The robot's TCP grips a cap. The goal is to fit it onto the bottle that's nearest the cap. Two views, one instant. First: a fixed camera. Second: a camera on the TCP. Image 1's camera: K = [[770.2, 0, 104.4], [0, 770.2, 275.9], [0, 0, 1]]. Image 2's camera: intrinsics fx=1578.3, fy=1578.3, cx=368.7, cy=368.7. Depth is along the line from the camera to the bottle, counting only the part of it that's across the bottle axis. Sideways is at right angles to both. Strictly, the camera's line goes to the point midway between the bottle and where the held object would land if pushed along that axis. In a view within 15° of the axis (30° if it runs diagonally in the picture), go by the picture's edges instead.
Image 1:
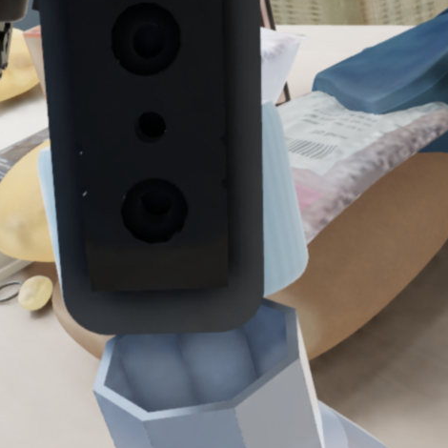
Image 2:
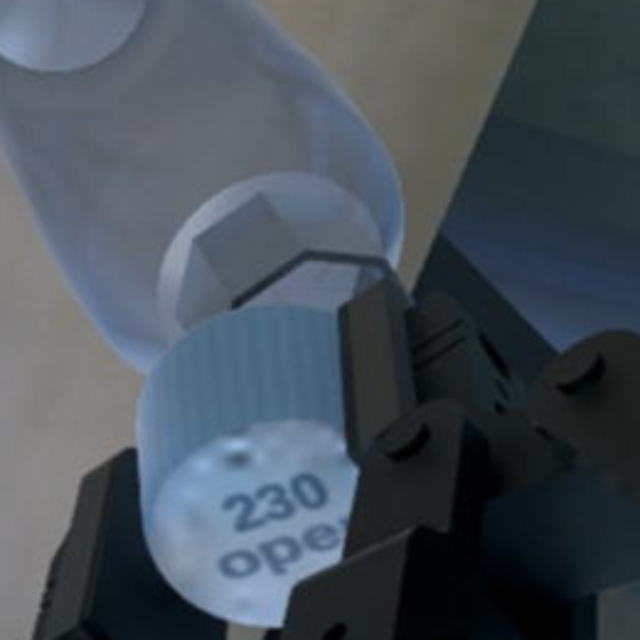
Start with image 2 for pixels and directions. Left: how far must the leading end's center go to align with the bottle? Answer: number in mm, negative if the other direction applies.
-9.5
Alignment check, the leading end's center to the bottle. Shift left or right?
Right
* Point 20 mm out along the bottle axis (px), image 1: (152, 213)
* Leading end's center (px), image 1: (185, 284)
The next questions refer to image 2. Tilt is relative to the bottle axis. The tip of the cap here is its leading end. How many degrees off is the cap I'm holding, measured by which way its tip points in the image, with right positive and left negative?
15°
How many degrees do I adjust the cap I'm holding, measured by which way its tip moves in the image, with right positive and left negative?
-15°
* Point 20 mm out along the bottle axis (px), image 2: (376, 426)
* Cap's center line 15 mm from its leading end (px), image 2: (282, 488)
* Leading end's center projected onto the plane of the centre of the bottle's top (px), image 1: (193, 310)
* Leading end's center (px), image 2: (272, 412)
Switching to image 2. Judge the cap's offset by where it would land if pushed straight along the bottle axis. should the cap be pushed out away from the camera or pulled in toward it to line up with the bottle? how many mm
pulled in toward the camera, 1.1 mm
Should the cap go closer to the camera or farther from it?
Closer
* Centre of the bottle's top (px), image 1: (194, 348)
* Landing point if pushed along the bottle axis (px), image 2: (261, 394)
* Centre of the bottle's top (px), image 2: (320, 347)
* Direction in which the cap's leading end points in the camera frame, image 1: [0.21, 0.95, 0.22]
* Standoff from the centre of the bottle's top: 4.5 mm
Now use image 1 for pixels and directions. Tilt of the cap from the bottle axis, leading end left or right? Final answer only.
Left
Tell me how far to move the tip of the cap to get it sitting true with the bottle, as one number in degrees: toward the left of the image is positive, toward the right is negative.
-6°
